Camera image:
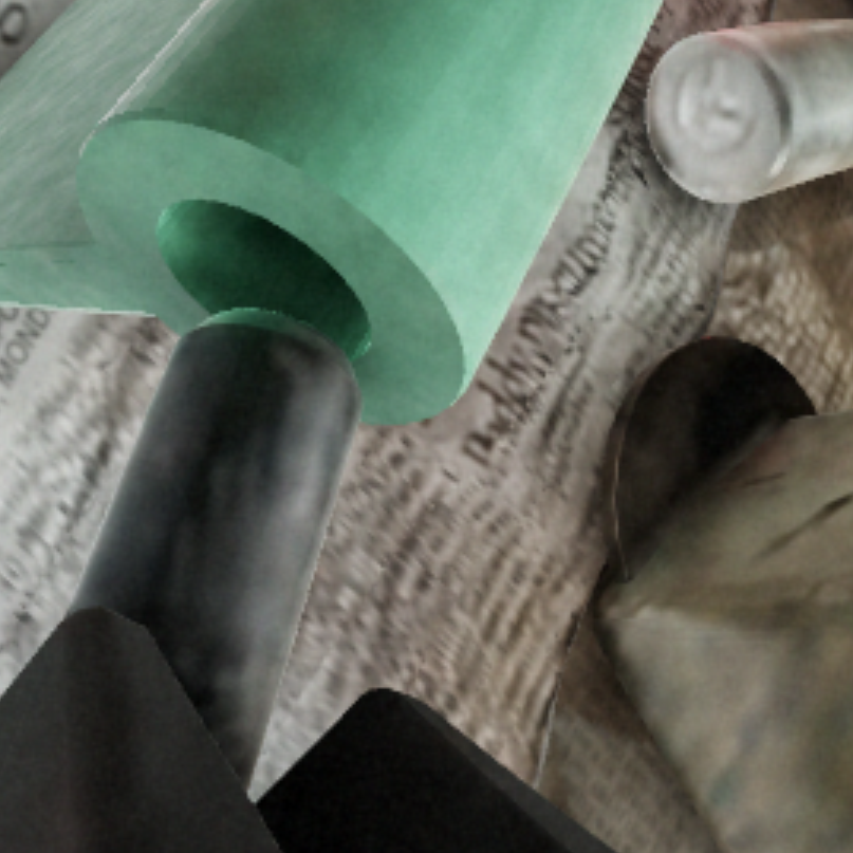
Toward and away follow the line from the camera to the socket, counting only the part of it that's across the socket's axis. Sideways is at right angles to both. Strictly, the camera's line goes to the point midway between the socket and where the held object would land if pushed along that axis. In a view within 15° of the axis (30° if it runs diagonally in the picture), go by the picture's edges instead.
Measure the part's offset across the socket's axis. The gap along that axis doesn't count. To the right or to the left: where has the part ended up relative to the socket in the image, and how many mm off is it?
To the right, 3.2 mm
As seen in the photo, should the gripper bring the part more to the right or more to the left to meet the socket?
It should bring it more to the left.
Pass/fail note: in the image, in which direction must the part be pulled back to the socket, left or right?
Left
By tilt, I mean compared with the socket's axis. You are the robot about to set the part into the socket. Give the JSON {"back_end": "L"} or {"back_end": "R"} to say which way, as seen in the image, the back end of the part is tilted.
{"back_end": "R"}
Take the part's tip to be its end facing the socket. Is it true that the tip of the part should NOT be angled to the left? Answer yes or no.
yes
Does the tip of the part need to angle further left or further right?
Further right
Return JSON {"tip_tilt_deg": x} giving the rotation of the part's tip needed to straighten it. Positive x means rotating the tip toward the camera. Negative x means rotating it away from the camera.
{"tip_tilt_deg": 7.6}
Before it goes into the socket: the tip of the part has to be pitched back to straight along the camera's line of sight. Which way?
Toward the lens
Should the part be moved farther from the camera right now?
No
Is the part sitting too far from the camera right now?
Yes
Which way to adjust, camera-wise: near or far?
Near.
